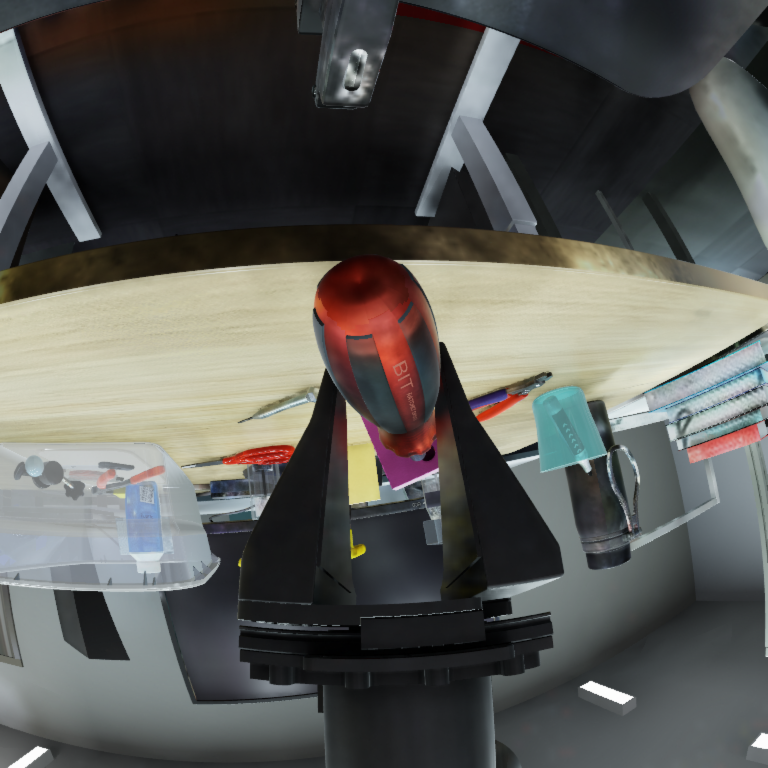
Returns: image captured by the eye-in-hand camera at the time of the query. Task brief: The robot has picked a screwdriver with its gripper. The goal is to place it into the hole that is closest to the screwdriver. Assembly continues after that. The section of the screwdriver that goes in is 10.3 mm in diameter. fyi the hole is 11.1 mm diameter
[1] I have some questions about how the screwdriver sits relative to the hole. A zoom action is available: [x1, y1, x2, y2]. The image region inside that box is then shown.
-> [370, 400, 470, 500]
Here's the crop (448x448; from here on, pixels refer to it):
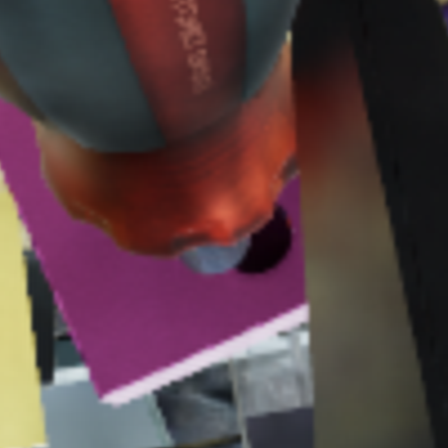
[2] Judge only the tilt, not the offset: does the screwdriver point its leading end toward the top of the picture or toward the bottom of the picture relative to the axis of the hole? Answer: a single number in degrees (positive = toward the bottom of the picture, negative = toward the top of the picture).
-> +5.3
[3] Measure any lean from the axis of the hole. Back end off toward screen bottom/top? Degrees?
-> Toward screen top, 5.3°
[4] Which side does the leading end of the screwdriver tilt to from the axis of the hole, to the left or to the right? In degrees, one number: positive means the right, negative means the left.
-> +0.2
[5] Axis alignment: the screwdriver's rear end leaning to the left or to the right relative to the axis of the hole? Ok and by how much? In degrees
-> 0.2 degrees left
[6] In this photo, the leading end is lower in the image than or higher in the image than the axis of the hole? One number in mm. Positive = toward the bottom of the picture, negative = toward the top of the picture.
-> +2.1
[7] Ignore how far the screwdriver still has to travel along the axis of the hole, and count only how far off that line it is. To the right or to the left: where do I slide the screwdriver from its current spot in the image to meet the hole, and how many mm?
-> To the right, 4.8 mm
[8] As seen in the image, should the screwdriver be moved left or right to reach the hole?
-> Right
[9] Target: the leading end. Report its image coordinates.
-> x=211, y=236
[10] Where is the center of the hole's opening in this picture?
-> x=252, y=234
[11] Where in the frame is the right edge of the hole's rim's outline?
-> x=292, y=233
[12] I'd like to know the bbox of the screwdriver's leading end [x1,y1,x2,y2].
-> [172, 198, 250, 275]
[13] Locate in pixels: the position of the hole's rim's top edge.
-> x=251, y=194
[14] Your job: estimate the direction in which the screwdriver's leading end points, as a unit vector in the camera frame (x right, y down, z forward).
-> [0.15, 0.39, 0.91]
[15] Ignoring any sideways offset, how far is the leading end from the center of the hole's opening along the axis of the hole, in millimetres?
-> Hard to tell when looking along the axis: roughly 1 to 26 mm. A side view would settle it.
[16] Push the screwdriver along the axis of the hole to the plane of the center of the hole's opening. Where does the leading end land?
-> x=218, y=250
